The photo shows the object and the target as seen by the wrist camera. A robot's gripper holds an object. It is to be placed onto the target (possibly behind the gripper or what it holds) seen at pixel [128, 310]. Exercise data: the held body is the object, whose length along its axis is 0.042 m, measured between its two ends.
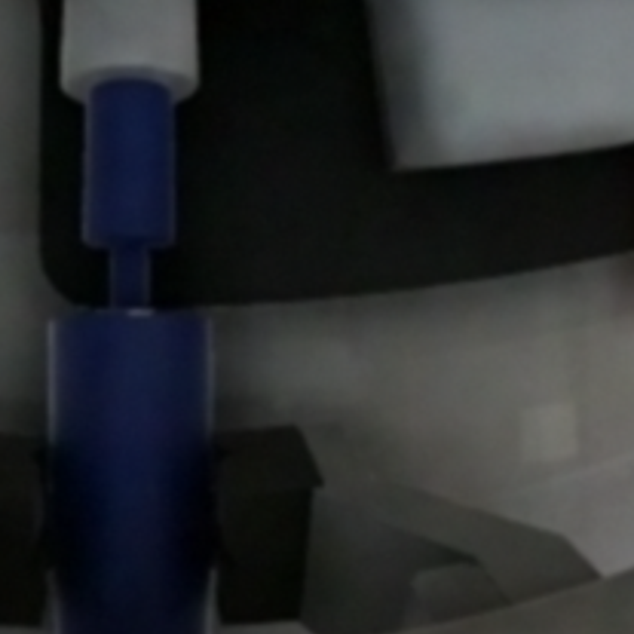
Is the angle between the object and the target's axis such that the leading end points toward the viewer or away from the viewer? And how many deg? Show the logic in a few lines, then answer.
Leading end at (130, 323)
30 mm back along its center line: (132, 569)
If it were straight, that would be at (132, 563)
The difference has a component of 6.8 px toward the viewer
At about 2.39 px/mm, that's 6.8 / 2.39 = 2.8 mm
Its tail end leans asin(2.8 / 30) = 5° that way, so its leading end points away from the viewer
Answer: 5° away
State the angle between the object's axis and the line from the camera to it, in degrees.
84
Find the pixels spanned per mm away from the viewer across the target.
0.3
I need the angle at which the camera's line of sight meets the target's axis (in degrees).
88
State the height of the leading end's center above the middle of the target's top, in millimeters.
1.6
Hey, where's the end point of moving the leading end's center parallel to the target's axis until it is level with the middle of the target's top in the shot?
(130, 310)
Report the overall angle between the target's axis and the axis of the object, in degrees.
5
